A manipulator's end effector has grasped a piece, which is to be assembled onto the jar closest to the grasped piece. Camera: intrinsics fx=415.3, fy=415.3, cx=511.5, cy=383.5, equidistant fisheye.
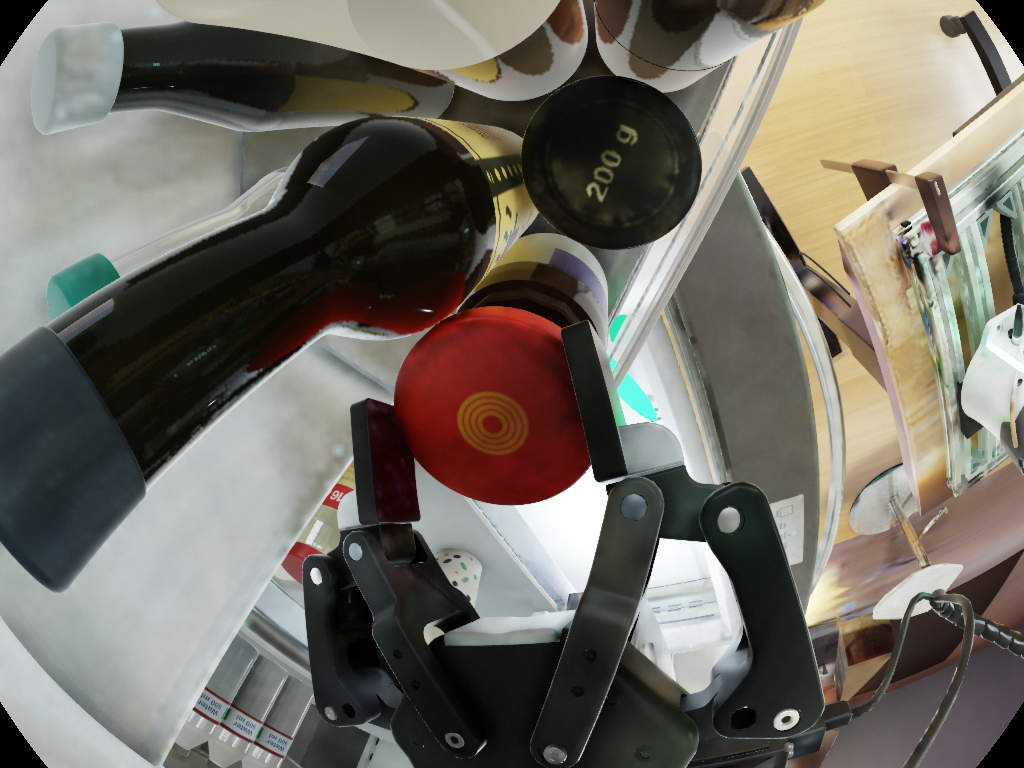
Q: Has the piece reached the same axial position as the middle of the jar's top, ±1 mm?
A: No
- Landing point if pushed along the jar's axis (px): (524, 351)

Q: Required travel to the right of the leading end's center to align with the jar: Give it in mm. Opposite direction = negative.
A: 0.0
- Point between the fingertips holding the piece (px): (469, 358)

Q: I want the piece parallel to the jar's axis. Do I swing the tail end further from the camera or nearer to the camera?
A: Further
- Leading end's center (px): (500, 406)
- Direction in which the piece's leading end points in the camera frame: [0.19, -0.42, 0.89]
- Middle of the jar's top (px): (519, 363)
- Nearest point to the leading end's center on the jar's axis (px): (494, 419)

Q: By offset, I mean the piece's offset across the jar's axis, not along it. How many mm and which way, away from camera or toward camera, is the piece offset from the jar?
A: 5.6 mm toward the camera.

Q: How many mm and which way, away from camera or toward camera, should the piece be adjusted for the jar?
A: 5.6 mm away from the camera.
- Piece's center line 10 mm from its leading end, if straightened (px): (492, 426)
